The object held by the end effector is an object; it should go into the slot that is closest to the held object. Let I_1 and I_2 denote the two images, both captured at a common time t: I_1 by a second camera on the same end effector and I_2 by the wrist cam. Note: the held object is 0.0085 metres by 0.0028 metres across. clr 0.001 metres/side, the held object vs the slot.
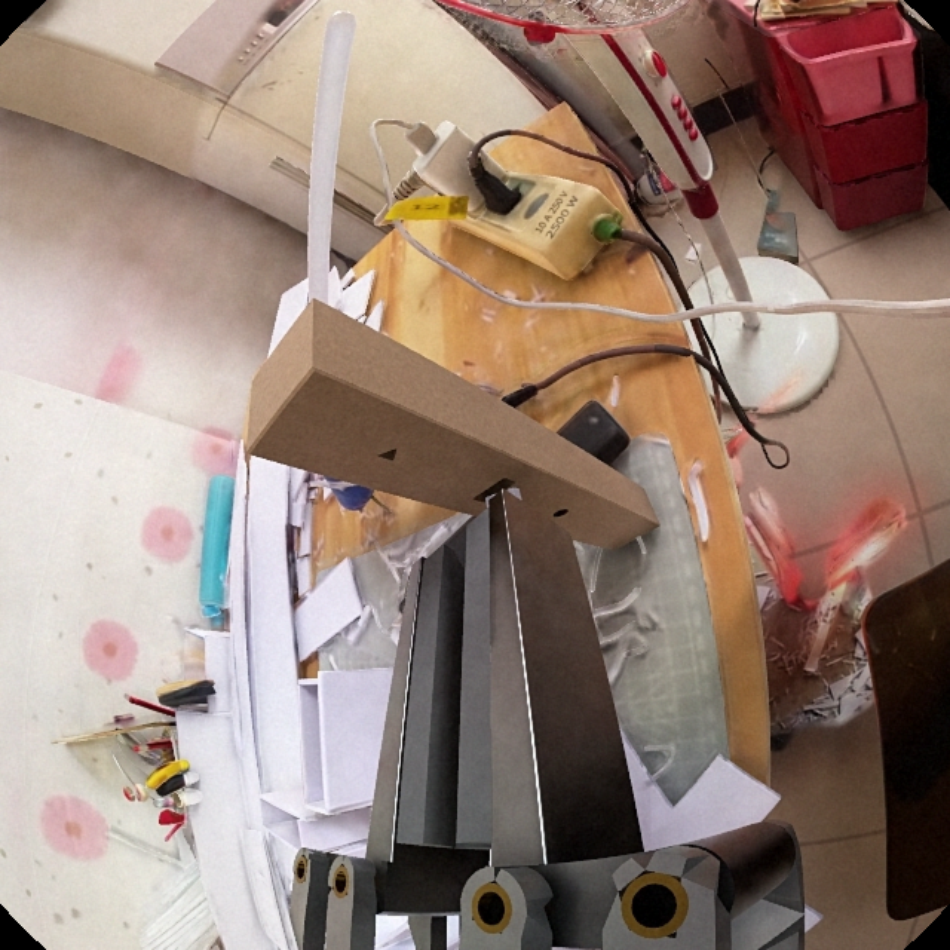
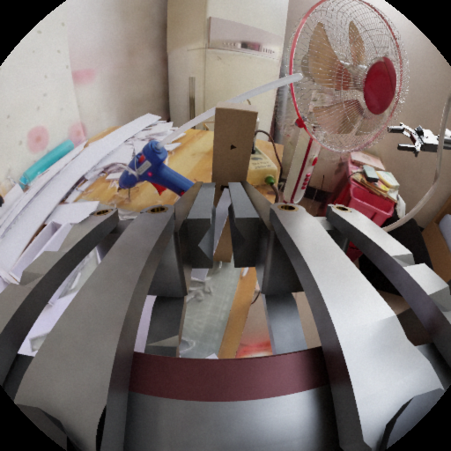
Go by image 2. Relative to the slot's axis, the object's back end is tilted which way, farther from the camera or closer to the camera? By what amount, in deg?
9.7° farther
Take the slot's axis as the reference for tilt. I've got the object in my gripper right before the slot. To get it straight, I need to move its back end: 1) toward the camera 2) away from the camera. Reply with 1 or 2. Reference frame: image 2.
1
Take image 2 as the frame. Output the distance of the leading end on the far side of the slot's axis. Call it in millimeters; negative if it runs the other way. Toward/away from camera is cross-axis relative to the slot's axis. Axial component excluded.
0.2
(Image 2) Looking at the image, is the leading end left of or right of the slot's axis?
right
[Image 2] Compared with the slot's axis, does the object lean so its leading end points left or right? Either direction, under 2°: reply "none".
right
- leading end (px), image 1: (501, 492)
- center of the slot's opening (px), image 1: (494, 490)
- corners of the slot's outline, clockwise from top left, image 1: (471, 498), (504, 477), (516, 482), (484, 502)
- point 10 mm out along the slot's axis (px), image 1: (505, 527)
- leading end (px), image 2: (230, 190)
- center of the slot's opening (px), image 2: (227, 188)
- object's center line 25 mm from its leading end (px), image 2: (219, 218)
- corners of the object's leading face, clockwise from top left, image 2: (224, 187), (236, 190), (235, 193), (224, 190)
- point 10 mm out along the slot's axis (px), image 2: (227, 197)
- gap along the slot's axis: 1.5 mm
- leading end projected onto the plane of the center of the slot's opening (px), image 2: (230, 189)
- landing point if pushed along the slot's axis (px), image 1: (500, 487)
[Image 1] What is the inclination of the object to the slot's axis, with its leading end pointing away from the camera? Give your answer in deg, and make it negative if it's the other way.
-14.6
